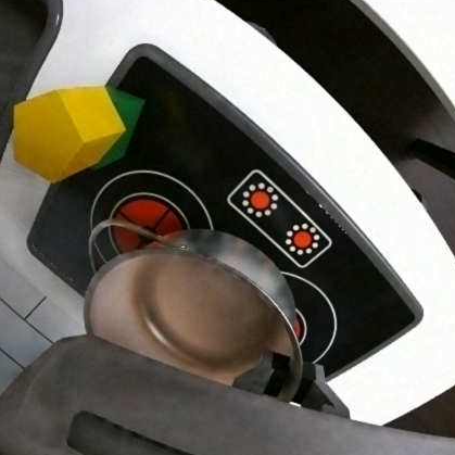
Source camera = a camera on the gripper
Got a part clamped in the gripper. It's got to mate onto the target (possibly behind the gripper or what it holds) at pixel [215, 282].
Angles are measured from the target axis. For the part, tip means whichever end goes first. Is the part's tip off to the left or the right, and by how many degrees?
The right, 8°
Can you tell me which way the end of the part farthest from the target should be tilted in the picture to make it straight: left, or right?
Right
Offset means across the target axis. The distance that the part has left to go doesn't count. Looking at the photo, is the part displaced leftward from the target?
No
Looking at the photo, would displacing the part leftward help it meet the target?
Yes
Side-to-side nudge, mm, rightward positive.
-1.8 mm
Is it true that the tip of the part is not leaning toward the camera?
Yes
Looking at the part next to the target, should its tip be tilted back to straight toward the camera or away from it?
Its tip should be tilted back toward the camera.
